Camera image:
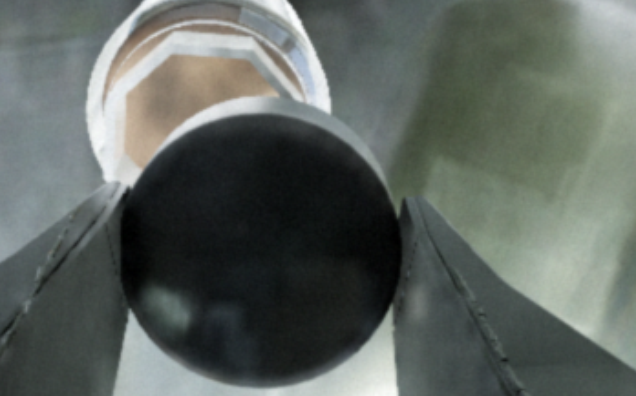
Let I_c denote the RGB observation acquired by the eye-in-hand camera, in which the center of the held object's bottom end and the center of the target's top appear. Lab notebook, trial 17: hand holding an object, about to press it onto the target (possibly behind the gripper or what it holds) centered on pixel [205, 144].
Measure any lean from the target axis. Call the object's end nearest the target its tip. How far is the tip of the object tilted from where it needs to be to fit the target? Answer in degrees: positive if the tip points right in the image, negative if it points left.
+4°
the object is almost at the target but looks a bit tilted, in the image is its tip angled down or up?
its tip is angled down.
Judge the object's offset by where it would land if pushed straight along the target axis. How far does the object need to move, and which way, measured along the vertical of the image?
9.9 mm toward the top
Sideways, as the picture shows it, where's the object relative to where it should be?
Too far right
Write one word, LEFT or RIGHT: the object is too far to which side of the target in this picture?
RIGHT
